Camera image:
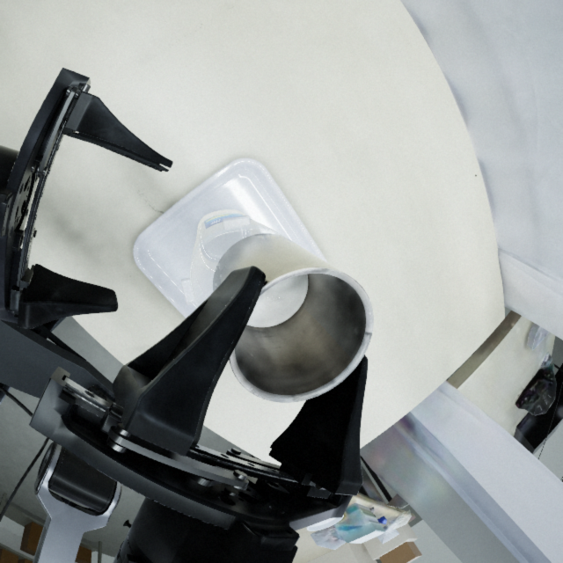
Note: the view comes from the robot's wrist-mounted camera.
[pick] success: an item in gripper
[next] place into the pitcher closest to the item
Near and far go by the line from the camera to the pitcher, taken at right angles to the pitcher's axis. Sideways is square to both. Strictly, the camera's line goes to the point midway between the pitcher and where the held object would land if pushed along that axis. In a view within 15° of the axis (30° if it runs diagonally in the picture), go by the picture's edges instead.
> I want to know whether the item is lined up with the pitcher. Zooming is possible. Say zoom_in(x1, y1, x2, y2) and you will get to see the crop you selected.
zoom_in(120, 120, 370, 370)
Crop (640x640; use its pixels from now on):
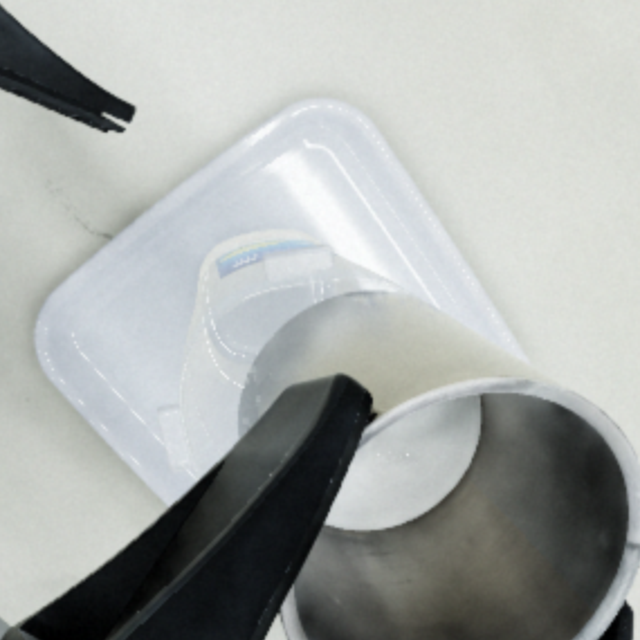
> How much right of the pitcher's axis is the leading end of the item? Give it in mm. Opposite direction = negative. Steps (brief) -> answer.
Leading end at (367, 418), pitcher at (328, 418)
Gap along the axis ≈ 1.0 mm
Pushed straight in, it lands at (366, 416)
Its miss has a component of 34.1 px right
Scale that way ≈ 3.73 px/mm
Offset = 34.1 / 3.73 = 9.1 mm
=> 9.1
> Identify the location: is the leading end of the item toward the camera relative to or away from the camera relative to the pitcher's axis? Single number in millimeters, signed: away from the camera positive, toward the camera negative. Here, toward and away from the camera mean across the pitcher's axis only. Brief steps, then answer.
Leading end at (367, 418), pitcher at (328, 418)
Gap along the axis ≈ 1.0 mm
Pushed straight in, it lands at (366, 416)
Its miss has a component of 17.6 px away from the camera
Scale that way ≈ 3.42 px/mm
Offset = 17.6 / 3.42 = 5.1 mm
=> 5.1
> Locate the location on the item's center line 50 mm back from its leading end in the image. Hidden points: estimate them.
(425, 498)
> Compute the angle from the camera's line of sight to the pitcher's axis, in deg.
23°
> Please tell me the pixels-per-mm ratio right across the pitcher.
3.7
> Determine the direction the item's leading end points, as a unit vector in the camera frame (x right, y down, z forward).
[-0.30, -0.33, 0.90]
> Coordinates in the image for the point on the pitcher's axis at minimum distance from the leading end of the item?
(329, 419)
